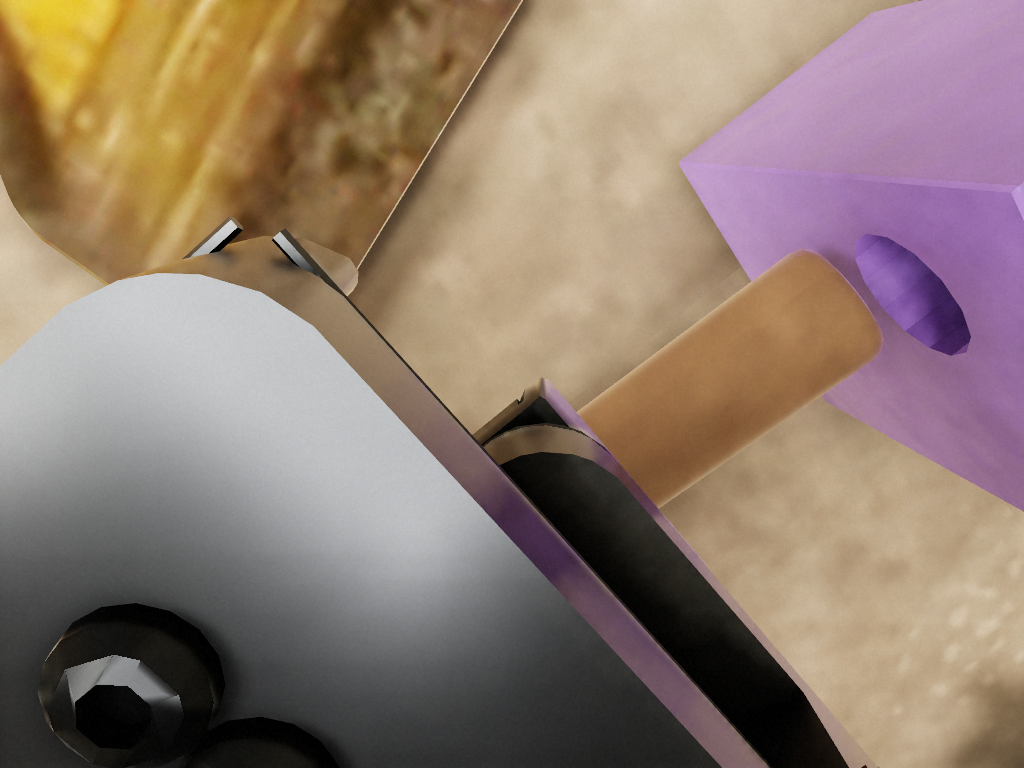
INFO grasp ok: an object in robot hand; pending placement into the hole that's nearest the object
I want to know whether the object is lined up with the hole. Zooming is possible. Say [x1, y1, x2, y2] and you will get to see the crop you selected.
[544, 60, 1024, 540]
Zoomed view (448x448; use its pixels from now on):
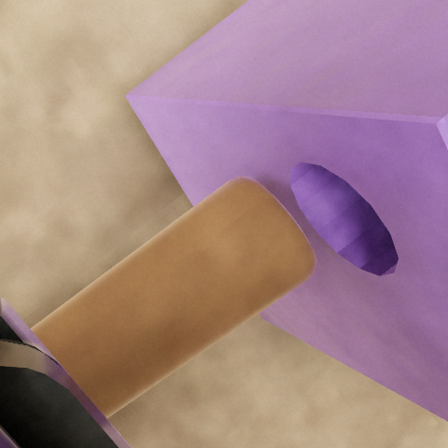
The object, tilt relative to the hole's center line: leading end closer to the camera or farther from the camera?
Closer
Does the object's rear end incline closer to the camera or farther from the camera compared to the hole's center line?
Farther
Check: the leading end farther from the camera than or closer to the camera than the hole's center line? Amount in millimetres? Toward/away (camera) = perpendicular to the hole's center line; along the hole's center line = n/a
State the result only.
6 mm farther
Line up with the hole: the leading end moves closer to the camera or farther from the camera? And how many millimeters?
6 mm closer
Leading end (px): (284, 217)
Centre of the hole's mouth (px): (341, 219)
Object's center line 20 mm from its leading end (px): (172, 296)
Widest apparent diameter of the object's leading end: 119 px
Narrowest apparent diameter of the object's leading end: 19 px
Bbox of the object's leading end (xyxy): [247, 169, 323, 264]
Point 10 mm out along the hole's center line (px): (283, 263)
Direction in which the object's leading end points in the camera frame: [0.78, -0.59, -0.22]
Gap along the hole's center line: 4 mm
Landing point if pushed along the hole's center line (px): (303, 202)
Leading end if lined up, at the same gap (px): (320, 235)
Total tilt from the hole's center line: 11 degrees
